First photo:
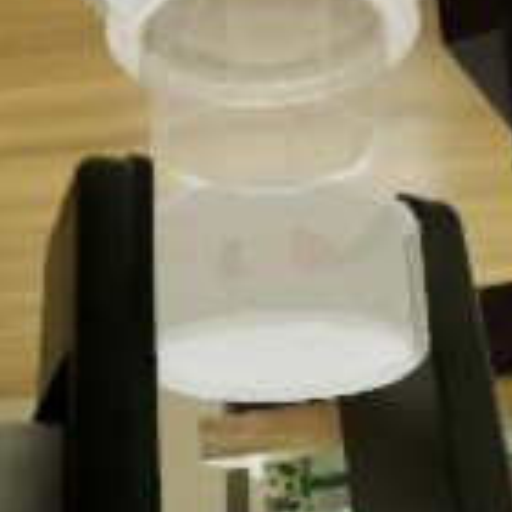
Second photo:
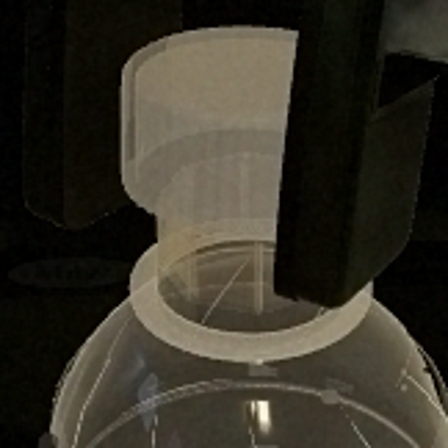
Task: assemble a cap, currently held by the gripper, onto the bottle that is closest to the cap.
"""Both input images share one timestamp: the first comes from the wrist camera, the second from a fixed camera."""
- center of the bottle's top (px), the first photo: (265, 148)
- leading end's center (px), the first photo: (271, 235)
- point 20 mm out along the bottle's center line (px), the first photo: (273, 349)
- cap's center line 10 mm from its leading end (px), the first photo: (276, 331)
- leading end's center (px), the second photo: (245, 173)
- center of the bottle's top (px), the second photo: (251, 195)
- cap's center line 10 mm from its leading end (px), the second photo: (249, 93)
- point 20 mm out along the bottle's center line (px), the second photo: (256, 44)
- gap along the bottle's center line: 7 mm
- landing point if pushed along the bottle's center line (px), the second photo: (245, 222)
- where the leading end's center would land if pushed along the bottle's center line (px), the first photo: (269, 175)

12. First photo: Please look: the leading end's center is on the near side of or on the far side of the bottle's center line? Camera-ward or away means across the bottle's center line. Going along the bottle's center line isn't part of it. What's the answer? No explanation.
far side

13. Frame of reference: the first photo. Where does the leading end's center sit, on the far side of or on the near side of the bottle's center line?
far side

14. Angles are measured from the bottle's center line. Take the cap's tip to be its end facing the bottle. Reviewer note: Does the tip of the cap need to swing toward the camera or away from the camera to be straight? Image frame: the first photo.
The tip needs to swing 2° toward the camera.

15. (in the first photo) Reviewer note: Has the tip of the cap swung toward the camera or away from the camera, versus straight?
The tip has swung 2° away from the camera.

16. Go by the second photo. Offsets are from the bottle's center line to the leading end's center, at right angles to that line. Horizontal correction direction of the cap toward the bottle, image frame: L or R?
R

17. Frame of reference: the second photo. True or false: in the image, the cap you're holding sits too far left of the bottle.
True

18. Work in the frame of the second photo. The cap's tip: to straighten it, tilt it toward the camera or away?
Away, by 2°.
